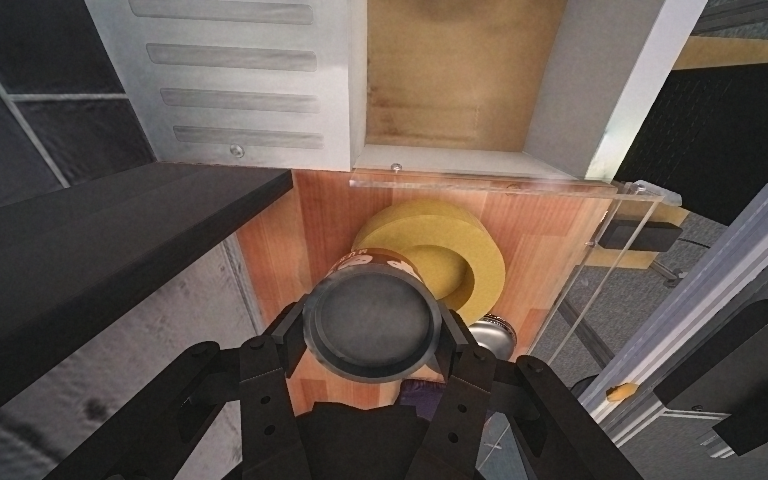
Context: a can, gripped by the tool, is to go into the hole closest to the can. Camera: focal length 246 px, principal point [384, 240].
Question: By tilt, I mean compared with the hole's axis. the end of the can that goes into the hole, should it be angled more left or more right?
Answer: right

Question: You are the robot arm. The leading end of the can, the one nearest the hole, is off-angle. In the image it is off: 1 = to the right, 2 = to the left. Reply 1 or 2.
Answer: 2
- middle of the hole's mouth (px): [423, 287]

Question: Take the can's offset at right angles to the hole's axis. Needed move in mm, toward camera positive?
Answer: -7.1 mm

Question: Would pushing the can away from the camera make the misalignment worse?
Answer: No
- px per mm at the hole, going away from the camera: 1.2
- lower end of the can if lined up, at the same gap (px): [425, 304]
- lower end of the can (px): [374, 295]
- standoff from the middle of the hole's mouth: 15.2 mm
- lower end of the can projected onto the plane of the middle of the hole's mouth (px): [376, 279]
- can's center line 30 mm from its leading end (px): [371, 328]
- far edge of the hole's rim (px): [421, 321]

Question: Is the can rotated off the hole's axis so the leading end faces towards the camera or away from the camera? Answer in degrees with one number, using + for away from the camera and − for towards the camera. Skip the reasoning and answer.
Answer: 14

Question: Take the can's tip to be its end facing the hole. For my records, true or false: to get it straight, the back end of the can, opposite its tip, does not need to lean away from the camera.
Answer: False
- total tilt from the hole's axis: 14°
